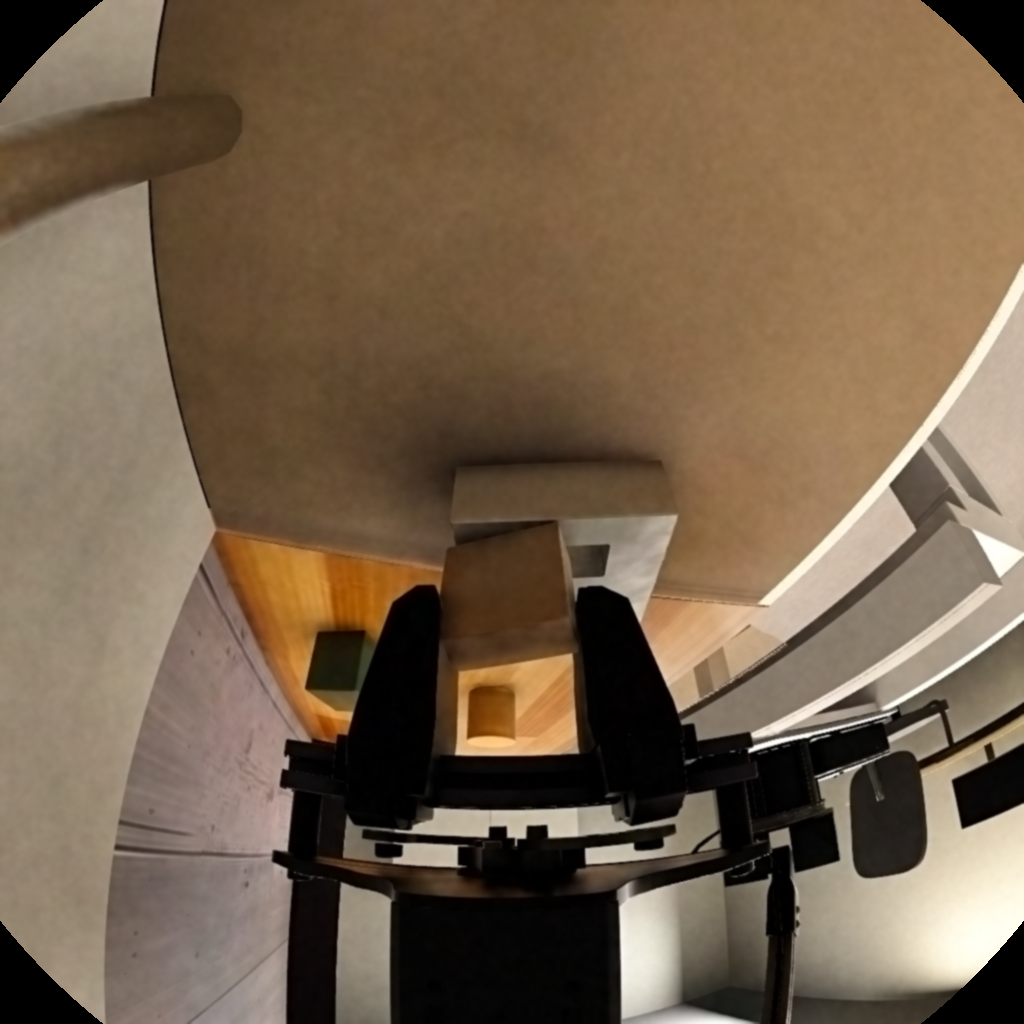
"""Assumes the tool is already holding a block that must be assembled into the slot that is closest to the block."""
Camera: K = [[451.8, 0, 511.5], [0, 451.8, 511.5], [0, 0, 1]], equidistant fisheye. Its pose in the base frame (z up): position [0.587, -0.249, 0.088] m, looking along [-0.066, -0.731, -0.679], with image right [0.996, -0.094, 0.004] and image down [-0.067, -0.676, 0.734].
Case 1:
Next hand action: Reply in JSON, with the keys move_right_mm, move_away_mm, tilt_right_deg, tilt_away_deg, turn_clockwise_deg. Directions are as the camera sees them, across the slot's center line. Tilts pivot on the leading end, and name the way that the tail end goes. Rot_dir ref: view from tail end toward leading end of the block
{"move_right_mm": 11.5, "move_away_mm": 7.7, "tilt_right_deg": 0, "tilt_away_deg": 7, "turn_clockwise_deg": 15}
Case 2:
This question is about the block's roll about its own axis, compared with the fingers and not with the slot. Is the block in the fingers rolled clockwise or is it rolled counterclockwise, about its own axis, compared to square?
counterclockwise
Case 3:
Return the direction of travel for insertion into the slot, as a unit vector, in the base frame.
[0.00, 0.00, -1.00]
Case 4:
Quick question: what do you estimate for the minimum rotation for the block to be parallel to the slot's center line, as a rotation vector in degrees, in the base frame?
[7, 0, 0]
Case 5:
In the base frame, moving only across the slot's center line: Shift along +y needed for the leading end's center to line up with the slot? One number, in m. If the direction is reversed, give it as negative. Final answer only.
-0.0082
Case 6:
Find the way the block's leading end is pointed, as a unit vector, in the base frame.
[-0.01, -0.13, -0.99]
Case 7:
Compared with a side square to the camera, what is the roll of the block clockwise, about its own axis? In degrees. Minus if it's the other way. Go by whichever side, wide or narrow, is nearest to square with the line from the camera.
-18
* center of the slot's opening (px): (552, 563)
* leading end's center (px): (508, 553)
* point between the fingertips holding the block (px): (512, 607)
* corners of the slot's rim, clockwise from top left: (494, 548), (610, 544), (604, 576), (499, 580)
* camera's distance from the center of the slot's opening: 12.4 cm
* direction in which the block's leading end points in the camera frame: [0.00, -0.64, 0.77]
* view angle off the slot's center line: 54 degrees
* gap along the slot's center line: 0.0018 m
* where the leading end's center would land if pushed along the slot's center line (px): (508, 547)
